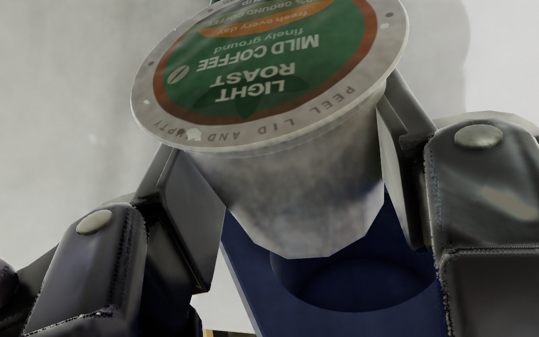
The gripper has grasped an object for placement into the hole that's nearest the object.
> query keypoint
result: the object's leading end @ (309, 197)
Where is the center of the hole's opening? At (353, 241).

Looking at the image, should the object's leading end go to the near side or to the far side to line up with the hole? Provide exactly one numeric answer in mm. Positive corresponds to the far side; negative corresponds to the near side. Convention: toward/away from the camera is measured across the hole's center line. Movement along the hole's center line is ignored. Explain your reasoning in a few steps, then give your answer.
Leading end at (309, 197), hole at (353, 241)
Gap along the axis ≈ 9.7 mm
Pushed straight in, it lands at (315, 226)
Its miss has a component of 20.9 px to the far side
Scale that way ≈ 2.57 px/mm
Offset = 20.9 / 2.57 = 8.1 mm
So: -8.1

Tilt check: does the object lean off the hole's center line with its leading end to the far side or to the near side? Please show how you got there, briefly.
If it were straight, the object would be seen about 54° from end-on
It's seen about 39° from end-on
Its tail end leans 54 - 39 = 15° to the near side, so its leading end points to the far side
So: far side

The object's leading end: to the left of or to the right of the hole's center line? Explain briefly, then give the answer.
Leading end at (309, 197), hole at (353, 241)
Gap along the axis ≈ 9.7 mm
Pushed straight in, it lands at (315, 226)
Its miss has a component of 34.4 px left
Scale that way ≈ 3.89 px/mm
Offset = 34.4 / 3.89 = 8.8 mm
So: left

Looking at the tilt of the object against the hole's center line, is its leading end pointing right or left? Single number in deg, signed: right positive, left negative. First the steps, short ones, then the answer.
Leading end at (309, 197)
30 mm back along its center line: (280, 109)
If it were straight, that would be at (287, 88)
The difference has a component of 9.0 px left
At about 4.72 px/mm, that's 9.0 / 4.72 = 1.9 mm
Its tail end leans asin(1.9 / 30) = 4° that way, so its leading end points right
So: 4
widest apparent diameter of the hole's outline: 177 px
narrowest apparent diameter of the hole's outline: 121 px
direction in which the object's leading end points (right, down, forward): [0.28, 0.64, 0.72]
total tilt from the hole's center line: 16°
